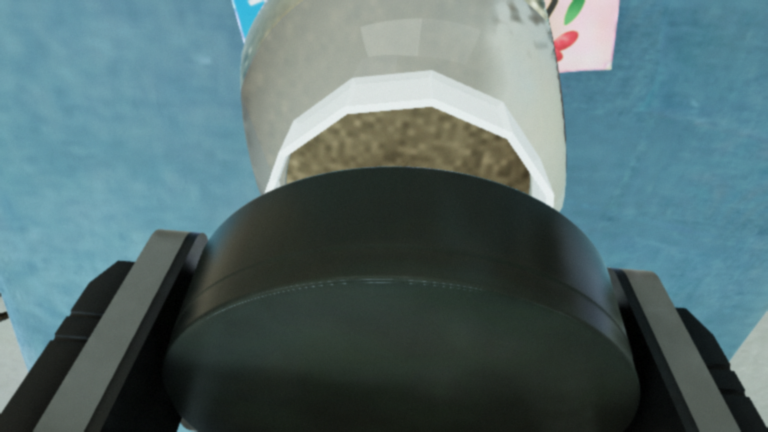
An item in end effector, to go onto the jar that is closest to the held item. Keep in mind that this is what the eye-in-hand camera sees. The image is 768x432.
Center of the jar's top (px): [404, 237]
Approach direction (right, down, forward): [0.05, -0.57, 0.82]
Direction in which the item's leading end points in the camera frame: [0.05, -0.72, 0.69]
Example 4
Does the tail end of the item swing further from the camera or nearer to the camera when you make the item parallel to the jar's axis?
Nearer
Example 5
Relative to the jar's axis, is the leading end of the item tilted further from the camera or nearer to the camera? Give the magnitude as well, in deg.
Nearer, 12 degrees
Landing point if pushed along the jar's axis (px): [402, 235]
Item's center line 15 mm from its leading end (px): [396, 404]
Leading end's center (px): [399, 316]
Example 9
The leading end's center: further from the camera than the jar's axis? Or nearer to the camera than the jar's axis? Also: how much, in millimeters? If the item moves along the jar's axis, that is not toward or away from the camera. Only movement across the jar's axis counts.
0 mm
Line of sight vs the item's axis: 57 degrees
